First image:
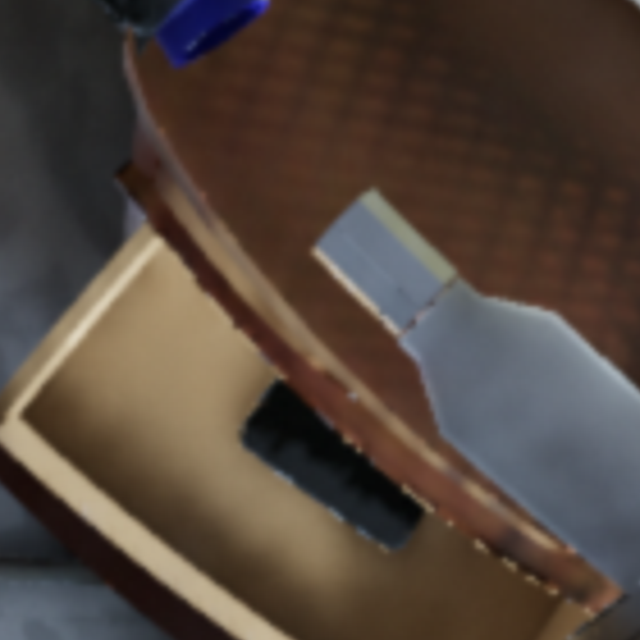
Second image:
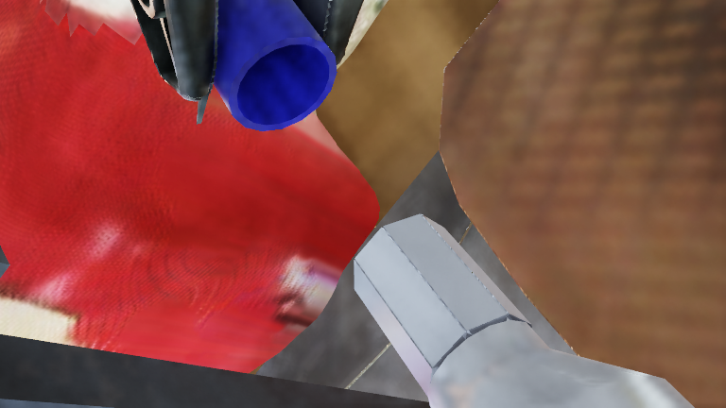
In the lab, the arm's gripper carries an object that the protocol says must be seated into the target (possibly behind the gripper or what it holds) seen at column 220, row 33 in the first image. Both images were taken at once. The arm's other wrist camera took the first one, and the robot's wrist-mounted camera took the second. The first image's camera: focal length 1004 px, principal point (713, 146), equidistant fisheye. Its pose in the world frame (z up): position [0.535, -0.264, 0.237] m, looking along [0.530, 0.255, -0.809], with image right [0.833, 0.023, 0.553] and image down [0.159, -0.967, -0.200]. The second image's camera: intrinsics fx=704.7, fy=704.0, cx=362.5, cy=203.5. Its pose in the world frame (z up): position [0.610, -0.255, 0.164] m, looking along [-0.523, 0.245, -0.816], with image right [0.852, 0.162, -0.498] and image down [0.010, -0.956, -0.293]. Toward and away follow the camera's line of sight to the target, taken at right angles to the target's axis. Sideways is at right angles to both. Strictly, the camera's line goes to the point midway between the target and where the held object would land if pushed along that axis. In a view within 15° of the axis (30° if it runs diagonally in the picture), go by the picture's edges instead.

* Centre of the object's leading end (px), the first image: (343, 220)
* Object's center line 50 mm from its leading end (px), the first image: (578, 443)
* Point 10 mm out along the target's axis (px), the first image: (255, 88)
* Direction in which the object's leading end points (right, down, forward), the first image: [-0.71, -0.70, -0.10]
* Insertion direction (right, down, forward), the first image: [-0.53, -0.82, -0.21]
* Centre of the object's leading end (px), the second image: (399, 258)
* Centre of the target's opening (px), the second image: (284, 86)
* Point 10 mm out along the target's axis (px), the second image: (313, 130)
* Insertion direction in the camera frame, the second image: [-0.48, -0.72, 0.50]
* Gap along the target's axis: 34.2 mm
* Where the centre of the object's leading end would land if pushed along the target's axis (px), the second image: (284, 87)
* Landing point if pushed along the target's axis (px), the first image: (219, 34)
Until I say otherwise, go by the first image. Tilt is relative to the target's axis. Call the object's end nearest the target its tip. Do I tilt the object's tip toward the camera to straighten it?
Yes.
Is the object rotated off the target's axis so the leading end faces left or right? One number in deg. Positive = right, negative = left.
-10
